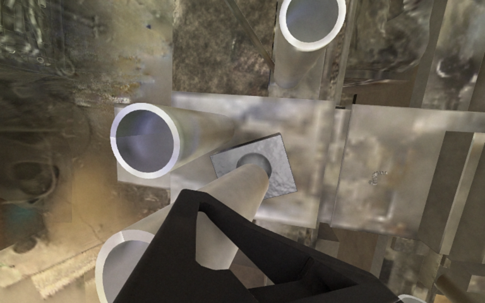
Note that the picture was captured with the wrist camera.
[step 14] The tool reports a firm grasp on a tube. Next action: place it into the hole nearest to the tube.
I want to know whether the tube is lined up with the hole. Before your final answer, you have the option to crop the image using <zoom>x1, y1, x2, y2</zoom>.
<zoom>160, 120, 340, 300</zoom>
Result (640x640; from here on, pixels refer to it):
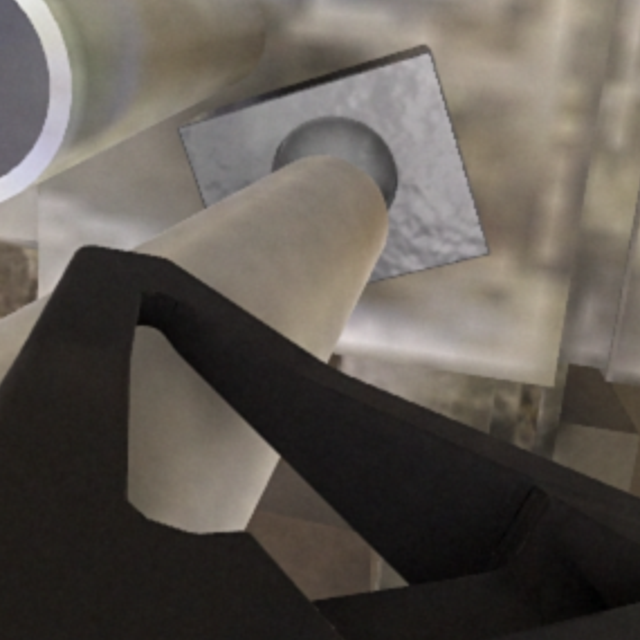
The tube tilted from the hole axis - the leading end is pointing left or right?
right
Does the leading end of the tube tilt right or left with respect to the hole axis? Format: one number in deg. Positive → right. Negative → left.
8
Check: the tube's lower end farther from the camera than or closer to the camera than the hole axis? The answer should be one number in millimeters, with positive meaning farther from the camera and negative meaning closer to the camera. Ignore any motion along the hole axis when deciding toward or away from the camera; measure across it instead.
11.6
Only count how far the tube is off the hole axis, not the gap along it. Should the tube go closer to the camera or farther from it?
Closer
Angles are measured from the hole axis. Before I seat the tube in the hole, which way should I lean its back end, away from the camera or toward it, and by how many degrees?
Away from the camera, by 3 degrees.
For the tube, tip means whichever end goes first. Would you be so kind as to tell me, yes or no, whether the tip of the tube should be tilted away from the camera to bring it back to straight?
No
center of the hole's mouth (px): x=333, y=178
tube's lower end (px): x=323, y=219
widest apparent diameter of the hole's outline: 127 px
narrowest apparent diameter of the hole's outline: 121 px
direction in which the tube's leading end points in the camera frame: [0.27, -0.07, 0.96]
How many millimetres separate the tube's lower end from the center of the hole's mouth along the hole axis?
Unclear at this size: roughly 1 to 25 mm. A closer look would settle it.
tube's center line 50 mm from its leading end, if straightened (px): x=304, y=280
